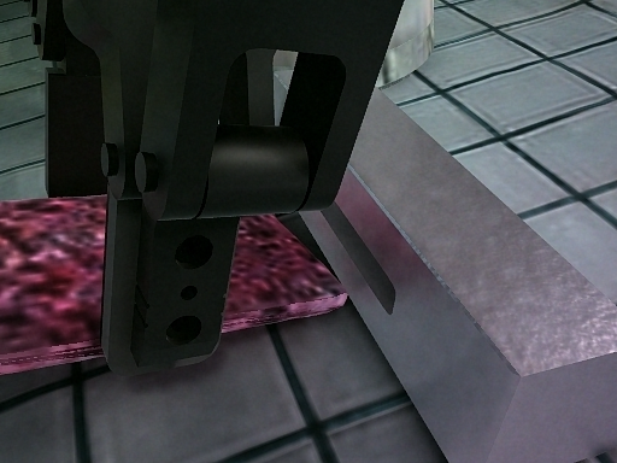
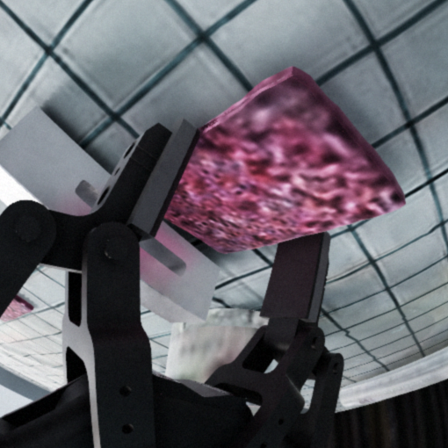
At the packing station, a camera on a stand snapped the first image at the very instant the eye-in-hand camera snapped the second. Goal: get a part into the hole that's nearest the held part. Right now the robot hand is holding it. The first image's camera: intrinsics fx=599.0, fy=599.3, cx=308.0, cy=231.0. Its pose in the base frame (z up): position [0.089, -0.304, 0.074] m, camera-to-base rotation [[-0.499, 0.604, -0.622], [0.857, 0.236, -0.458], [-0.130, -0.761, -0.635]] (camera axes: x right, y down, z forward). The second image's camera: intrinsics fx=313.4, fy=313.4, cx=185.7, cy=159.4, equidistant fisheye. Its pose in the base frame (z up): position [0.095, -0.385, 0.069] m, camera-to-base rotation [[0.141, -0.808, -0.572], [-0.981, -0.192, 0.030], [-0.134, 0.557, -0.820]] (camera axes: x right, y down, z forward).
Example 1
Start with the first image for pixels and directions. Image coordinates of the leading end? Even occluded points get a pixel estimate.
(294, 238)

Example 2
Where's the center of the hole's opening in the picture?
(335, 219)

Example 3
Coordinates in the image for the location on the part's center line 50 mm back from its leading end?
(108, 259)

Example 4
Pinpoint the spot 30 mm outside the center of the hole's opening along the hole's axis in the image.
(215, 237)

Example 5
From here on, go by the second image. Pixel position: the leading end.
(177, 222)

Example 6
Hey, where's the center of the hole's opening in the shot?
(135, 232)

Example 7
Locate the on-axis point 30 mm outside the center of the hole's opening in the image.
(183, 215)

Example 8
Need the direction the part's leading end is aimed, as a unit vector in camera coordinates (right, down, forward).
[-0.55, 0.35, 0.76]

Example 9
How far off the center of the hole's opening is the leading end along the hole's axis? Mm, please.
5 mm

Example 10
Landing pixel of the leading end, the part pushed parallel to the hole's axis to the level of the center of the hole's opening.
(170, 225)

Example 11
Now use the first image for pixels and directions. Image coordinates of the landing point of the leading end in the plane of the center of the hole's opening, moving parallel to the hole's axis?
(310, 235)

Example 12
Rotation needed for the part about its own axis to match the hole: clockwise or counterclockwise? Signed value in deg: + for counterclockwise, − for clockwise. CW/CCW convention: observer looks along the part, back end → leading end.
-4

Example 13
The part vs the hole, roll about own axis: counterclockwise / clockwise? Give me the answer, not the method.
counterclockwise

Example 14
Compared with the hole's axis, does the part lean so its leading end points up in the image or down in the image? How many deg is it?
down, 2°

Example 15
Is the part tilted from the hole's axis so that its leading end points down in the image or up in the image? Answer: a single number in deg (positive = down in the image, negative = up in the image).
2

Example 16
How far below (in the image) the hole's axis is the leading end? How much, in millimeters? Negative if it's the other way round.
3

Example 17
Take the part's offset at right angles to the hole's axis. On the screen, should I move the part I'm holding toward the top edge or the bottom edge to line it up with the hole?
top

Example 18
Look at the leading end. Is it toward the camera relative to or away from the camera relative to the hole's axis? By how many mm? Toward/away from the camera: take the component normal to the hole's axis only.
away, 21 mm

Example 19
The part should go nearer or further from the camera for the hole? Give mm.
Nearer, 21 mm.

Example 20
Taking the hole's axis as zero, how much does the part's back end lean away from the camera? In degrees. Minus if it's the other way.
-11

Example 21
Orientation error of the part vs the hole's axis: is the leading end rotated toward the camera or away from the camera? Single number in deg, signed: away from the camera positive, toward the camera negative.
11
